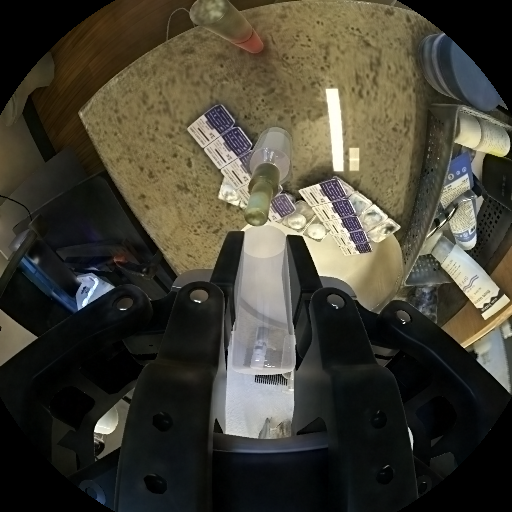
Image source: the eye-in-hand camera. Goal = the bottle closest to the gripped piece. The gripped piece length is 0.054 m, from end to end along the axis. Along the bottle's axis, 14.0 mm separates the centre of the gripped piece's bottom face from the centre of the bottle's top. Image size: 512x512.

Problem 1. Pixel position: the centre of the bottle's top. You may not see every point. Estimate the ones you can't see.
[255, 218]
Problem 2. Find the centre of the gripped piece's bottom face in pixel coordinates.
[263, 242]
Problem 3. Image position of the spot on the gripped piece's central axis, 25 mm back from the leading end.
[263, 291]
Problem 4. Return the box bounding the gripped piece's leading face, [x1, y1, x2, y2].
[239, 224, 287, 257]
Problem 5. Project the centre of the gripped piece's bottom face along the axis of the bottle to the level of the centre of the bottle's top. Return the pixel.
[267, 222]
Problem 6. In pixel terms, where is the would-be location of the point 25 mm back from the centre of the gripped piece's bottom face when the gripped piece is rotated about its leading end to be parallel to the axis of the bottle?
[253, 290]
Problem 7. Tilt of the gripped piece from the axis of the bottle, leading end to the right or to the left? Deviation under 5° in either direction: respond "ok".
Left
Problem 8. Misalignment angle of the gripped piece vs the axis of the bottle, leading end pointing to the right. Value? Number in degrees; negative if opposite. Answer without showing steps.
-8
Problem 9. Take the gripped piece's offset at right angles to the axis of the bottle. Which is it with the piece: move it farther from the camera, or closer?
Move it closer to the camera, 1.1 mm.
